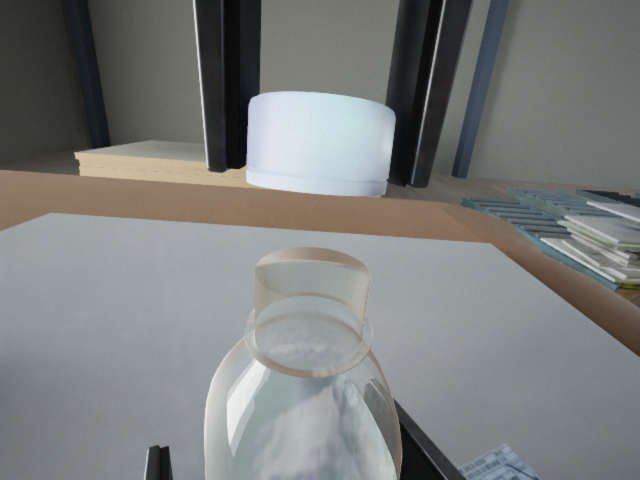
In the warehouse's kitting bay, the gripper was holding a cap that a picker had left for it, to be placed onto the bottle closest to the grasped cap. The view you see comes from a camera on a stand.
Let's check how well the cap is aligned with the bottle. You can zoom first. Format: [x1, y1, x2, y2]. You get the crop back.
[190, 50, 550, 410]
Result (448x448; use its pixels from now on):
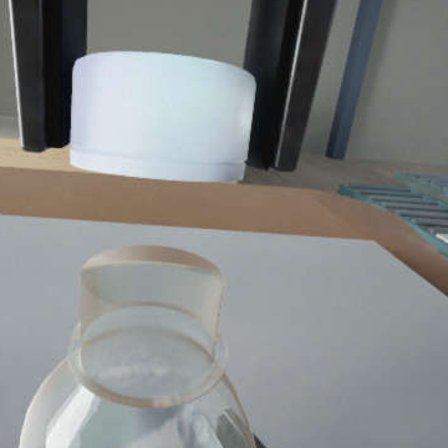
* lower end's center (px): [157, 169]
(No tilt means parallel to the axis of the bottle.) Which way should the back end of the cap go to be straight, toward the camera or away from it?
Toward the camera, by 7.1°.
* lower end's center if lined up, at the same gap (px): [160, 174]
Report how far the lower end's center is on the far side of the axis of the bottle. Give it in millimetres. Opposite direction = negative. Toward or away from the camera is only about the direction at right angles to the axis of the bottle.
+5
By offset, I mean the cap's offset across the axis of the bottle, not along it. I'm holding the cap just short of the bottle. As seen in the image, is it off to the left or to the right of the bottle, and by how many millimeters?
To the left, 1 mm
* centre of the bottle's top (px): [153, 273]
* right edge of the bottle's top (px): [224, 278]
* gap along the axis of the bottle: 23 mm
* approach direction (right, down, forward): [-0.07, 0.93, 0.37]
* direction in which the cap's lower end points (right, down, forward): [-0.09, 0.96, 0.25]
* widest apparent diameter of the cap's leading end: 173 px
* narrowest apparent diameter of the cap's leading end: 16 px
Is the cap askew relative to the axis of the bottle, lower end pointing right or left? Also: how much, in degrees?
left, 0.7 deg
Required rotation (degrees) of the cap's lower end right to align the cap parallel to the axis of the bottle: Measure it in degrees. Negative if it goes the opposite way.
+0.7
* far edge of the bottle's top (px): [155, 245]
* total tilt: 7.1 deg
